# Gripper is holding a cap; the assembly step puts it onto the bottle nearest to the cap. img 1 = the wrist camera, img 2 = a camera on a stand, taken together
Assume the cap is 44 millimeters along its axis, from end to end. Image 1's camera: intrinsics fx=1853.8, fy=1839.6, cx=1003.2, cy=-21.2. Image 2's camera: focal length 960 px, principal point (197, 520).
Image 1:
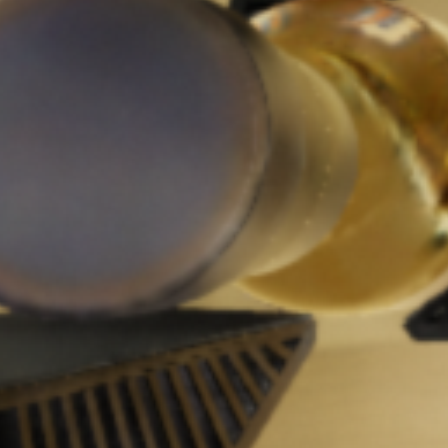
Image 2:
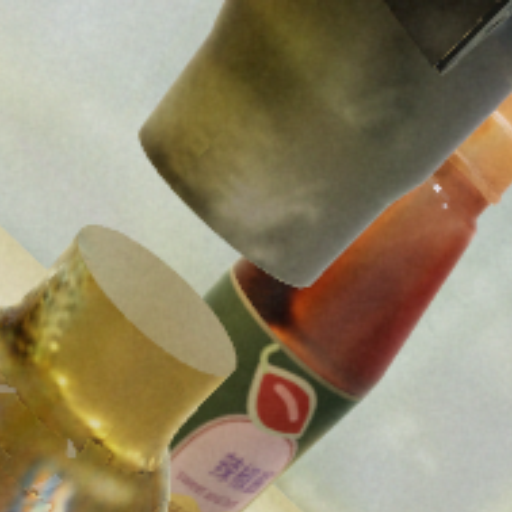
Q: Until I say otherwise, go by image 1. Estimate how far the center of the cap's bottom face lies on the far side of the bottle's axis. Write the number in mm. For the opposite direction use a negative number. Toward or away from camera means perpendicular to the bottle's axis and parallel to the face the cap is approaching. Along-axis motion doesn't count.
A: -2

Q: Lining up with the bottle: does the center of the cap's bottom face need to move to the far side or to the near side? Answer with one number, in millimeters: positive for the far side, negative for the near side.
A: 2
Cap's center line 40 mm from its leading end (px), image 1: (107, 149)
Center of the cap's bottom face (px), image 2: (226, 209)
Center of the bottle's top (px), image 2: (161, 299)
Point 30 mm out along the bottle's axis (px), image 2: (339, 98)
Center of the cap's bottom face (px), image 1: (242, 162)
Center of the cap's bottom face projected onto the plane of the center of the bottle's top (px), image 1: (277, 166)
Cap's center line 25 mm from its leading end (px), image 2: (380, 26)

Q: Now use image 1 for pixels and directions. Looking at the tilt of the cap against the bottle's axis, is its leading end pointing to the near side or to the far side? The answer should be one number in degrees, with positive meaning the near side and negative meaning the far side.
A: -1

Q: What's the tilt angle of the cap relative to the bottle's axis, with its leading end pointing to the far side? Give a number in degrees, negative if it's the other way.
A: 1
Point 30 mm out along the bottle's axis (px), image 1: (171, 129)

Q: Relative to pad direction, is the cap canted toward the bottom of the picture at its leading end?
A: Yes

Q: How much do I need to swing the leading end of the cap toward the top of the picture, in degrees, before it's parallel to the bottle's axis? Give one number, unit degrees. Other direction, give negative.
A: 0
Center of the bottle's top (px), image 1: (265, 143)
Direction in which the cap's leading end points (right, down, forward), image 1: [-0.08, 0.13, 0.99]

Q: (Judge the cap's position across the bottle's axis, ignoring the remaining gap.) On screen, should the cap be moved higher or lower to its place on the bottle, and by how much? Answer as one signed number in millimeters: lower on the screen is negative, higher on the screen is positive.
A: +3 mm

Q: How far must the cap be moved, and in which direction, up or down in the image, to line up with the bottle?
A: 3 mm up
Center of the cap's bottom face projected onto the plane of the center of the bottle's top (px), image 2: (158, 286)
